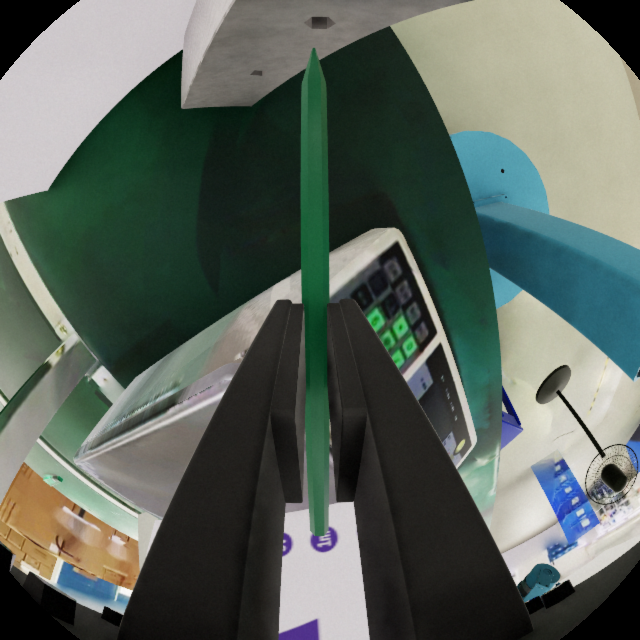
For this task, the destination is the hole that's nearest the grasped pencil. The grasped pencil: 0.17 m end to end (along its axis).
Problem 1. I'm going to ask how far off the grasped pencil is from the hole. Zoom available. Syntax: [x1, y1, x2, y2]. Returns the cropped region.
[270, 0, 420, 150]
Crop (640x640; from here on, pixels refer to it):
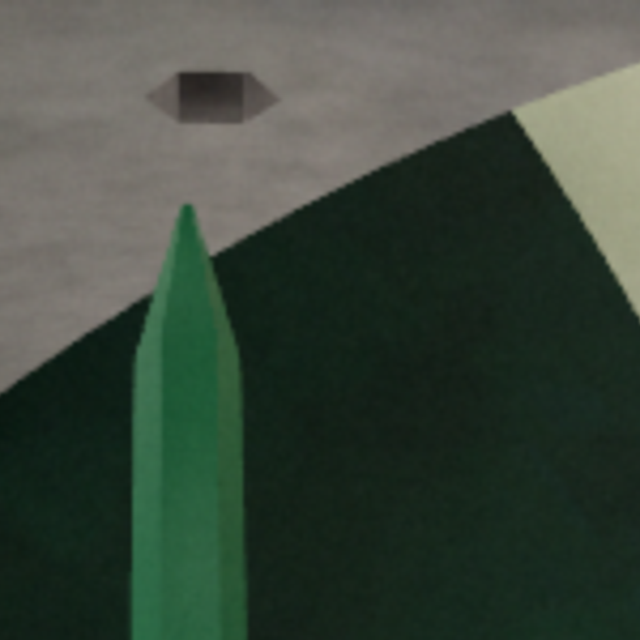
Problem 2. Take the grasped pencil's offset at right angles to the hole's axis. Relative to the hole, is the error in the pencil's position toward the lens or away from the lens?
Away from the lens
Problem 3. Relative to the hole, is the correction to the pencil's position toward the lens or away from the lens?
Toward the lens
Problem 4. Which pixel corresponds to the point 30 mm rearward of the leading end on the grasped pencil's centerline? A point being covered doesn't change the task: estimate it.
(188, 500)
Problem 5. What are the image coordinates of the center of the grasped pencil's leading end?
(187, 207)
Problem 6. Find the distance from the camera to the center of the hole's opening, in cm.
10.5 cm
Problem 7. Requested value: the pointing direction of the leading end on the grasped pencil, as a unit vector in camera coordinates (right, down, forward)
[-0.01, -0.99, -0.17]
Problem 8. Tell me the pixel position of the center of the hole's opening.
(212, 98)
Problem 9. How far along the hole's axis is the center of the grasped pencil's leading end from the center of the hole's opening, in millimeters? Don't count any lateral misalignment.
9.6 mm
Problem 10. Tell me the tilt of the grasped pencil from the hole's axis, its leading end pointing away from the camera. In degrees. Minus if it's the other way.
+19
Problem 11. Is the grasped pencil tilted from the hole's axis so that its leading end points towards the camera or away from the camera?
Away
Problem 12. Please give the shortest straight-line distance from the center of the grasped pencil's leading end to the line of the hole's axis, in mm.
3.3 mm
